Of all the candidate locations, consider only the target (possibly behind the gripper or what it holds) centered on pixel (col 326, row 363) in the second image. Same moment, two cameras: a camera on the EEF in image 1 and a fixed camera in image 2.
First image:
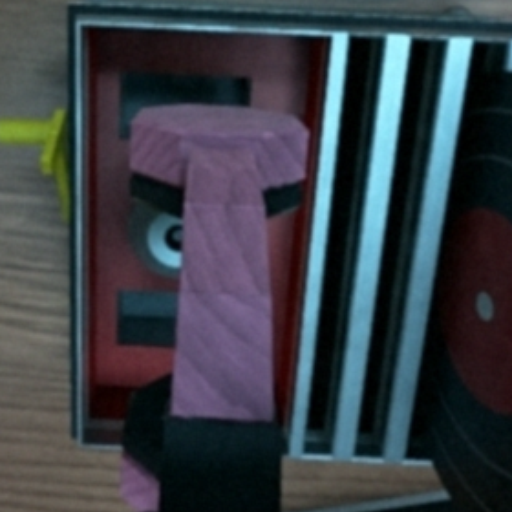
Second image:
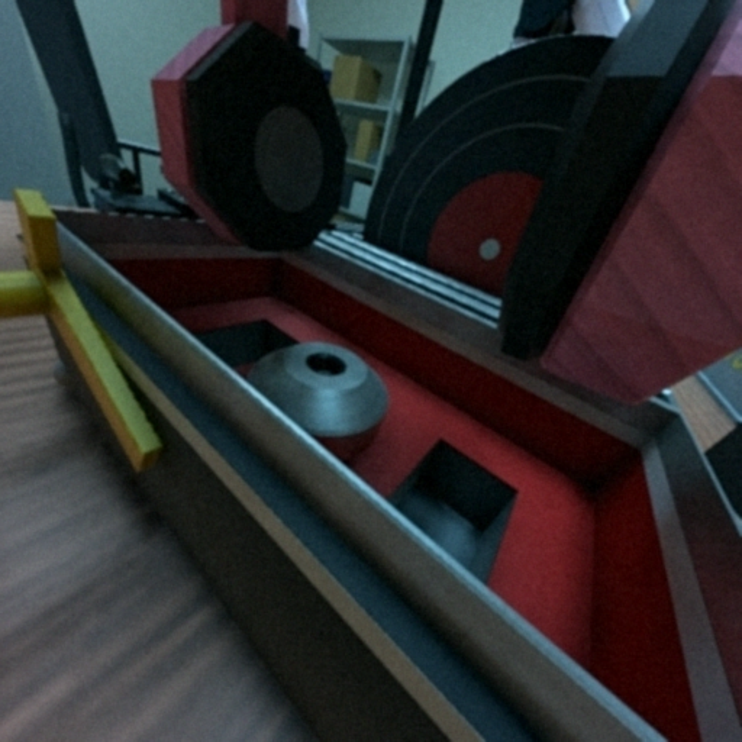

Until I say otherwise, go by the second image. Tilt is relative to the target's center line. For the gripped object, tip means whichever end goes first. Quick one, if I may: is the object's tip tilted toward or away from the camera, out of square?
Toward
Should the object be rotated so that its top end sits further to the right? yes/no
yes
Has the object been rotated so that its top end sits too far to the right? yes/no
no
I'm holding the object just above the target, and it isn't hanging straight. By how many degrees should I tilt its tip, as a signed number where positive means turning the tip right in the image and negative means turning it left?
-4°
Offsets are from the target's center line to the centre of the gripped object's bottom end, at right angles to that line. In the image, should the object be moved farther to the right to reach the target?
No
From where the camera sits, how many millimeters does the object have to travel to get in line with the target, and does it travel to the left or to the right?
7.2 mm, to the left
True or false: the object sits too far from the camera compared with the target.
True
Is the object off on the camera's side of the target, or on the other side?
the other side
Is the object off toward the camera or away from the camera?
away from the camera
